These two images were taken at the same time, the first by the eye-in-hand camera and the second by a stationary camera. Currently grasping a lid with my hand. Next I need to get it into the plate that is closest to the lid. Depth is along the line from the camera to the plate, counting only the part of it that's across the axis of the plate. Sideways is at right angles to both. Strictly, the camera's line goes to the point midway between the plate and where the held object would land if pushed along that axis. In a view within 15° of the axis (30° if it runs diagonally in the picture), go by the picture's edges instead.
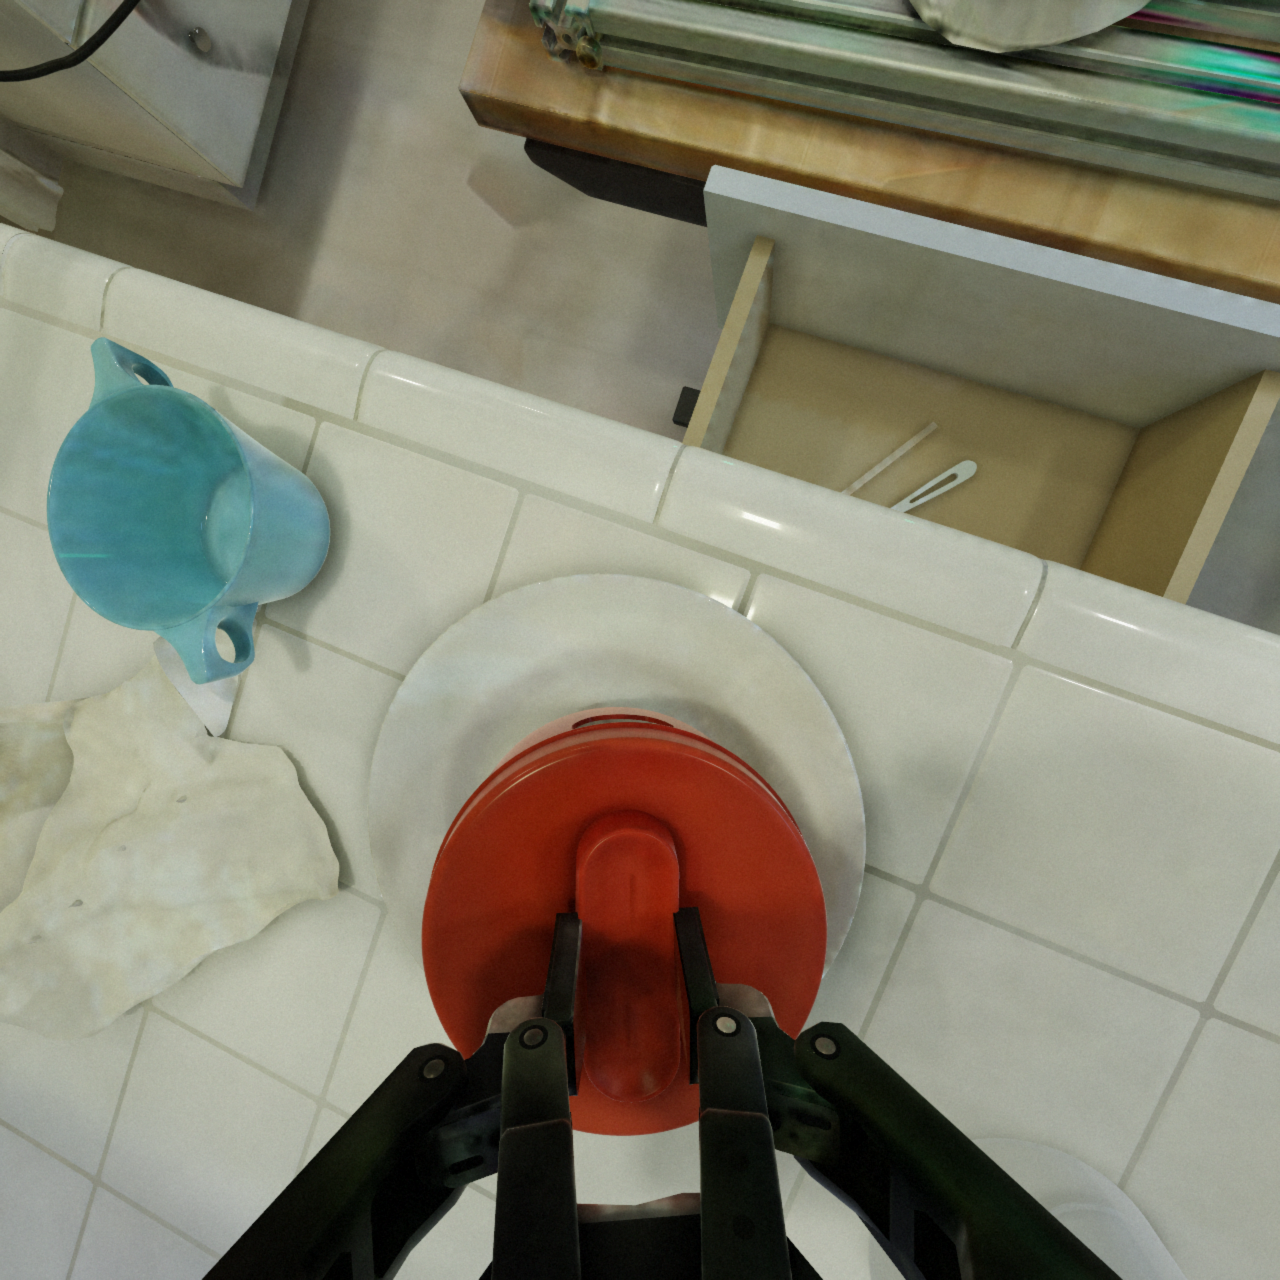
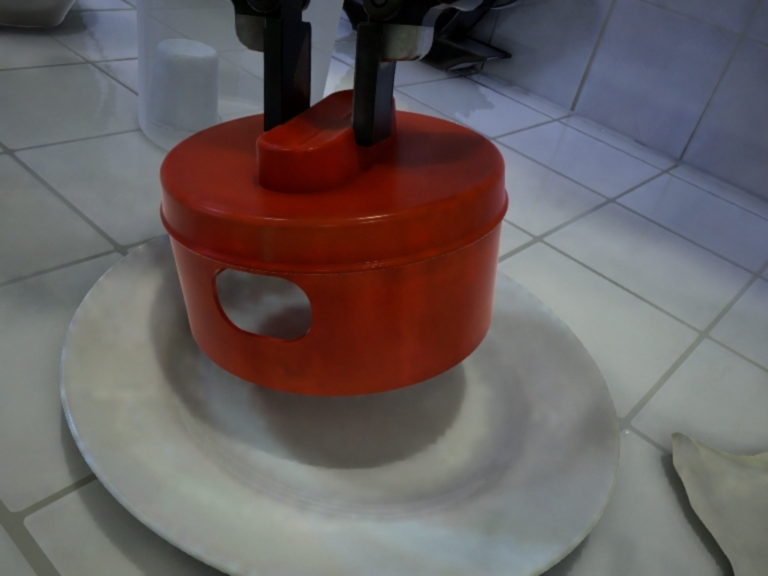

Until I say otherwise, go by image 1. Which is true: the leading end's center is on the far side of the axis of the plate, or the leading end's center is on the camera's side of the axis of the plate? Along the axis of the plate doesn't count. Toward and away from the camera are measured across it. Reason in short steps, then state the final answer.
Image 1: leading end at [618, 858], plate at [603, 827]
Image 2: leading end at [343, 301], plate at [352, 348]
Let g be the gap along the axis, d the offset away from image 1's camera, and s the offset to the right in image 1
s ≈ 11.9 mm
In image 1 it looks 6.1 mm out along the axis: 0.4 g + 0.91 d - 0.05 s = 6.1
In image 2 it looks 17.0 mm out along the axis: 0.77 g + 0.45 d + 0.45 s = 17.0
Solving: g = 14.6 mm, d = 1.0 mm
Answer: far side

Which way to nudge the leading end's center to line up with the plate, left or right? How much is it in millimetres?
left, 11.9 mm

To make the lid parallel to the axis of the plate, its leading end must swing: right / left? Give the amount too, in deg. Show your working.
Leading end at [618, 858]
50 mm back along its center line: [624, 923]
If it were straight, that would be at [584, 922]
The difference has a component of 35.1 px right
At about 3.3 px/mm, that's 35.1 / 3.3 = 10.6 mm
Its tail end leans asin(10.6 / 50) = 12° that way, so its leading end points left
Answer: right, 12 degrees
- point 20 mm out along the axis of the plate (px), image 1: [591, 845]
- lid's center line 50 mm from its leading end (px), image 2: [337, 181]
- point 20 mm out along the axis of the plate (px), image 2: [362, 308]
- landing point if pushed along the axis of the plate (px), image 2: [337, 329]
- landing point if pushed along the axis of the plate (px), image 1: [626, 845]

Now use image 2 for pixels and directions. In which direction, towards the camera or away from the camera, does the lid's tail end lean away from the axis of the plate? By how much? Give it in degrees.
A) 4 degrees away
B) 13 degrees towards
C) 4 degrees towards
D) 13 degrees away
A

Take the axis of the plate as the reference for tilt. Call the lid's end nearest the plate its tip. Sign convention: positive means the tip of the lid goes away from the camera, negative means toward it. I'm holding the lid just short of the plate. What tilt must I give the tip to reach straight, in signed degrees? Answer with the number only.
4
